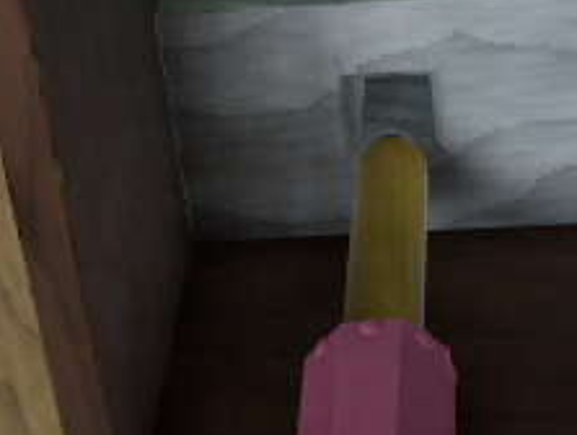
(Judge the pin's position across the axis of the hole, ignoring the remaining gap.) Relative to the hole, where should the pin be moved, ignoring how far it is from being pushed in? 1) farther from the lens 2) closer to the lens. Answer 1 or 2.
2
